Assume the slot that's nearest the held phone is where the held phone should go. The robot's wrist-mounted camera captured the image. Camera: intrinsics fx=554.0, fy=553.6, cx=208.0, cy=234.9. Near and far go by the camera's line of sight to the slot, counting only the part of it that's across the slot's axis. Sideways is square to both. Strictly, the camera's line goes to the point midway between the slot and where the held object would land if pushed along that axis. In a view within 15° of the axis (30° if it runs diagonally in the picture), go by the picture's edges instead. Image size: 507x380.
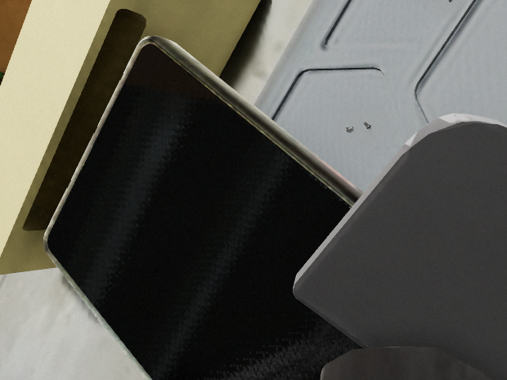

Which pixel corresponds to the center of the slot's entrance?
(81, 131)

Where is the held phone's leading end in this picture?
(97, 146)

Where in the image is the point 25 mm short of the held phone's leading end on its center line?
(146, 196)

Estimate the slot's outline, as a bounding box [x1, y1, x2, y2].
[20, 6, 149, 231]

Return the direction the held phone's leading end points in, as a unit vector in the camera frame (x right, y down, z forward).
[-0.64, -0.64, 0.43]

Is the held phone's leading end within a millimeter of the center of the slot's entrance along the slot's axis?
no

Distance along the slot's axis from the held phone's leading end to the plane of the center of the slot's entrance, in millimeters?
8.9 mm

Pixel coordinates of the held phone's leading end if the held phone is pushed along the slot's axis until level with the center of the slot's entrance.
(81, 130)

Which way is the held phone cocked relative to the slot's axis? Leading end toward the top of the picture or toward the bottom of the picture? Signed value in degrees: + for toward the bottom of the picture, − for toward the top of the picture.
-1

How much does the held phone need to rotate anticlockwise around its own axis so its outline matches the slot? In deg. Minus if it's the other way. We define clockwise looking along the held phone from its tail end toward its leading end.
+1

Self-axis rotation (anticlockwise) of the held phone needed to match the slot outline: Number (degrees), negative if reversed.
+1
